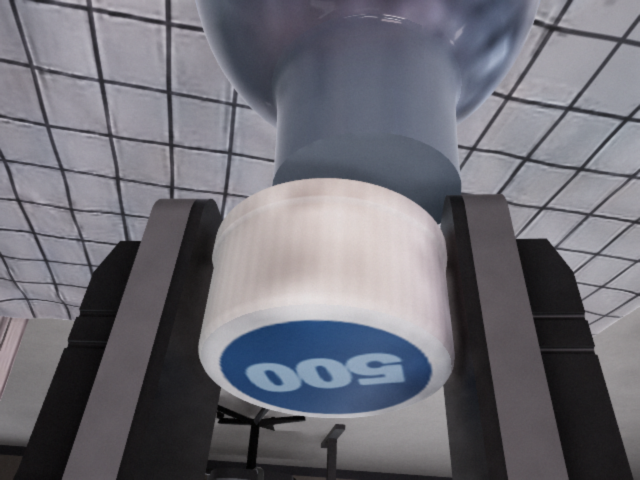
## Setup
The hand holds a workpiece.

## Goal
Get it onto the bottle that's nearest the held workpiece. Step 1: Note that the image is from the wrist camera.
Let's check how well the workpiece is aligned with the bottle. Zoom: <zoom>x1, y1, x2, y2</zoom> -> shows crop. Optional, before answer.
<zoom>180, 90, 570, 480</zoom>
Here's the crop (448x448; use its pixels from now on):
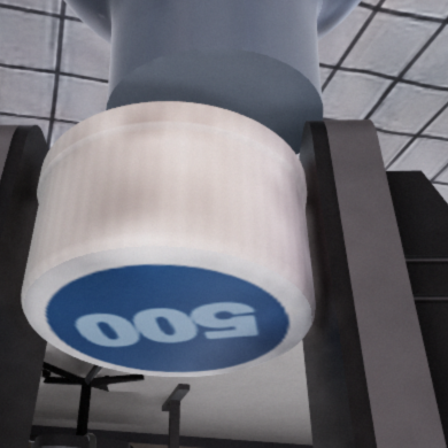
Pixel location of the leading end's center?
[172, 192]
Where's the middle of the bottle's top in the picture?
[213, 122]
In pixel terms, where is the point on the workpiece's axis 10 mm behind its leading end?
[169, 265]
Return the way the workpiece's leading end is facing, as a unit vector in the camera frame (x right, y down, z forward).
[0.05, -0.78, 0.62]
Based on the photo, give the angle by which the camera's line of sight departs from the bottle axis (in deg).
54
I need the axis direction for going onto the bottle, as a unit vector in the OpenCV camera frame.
[0.04, -0.85, 0.53]
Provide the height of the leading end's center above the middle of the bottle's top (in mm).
6.3
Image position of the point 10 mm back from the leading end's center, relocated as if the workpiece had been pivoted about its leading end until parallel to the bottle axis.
[169, 270]
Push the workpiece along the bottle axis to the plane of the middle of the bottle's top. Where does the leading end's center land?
[174, 148]
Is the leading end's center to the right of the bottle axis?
No
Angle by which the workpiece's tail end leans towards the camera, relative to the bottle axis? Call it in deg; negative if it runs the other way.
7
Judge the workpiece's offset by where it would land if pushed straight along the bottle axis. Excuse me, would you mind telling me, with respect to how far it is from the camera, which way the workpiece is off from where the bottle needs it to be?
Too far from the camera
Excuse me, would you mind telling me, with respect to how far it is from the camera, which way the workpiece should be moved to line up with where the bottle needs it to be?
Nearer the camera
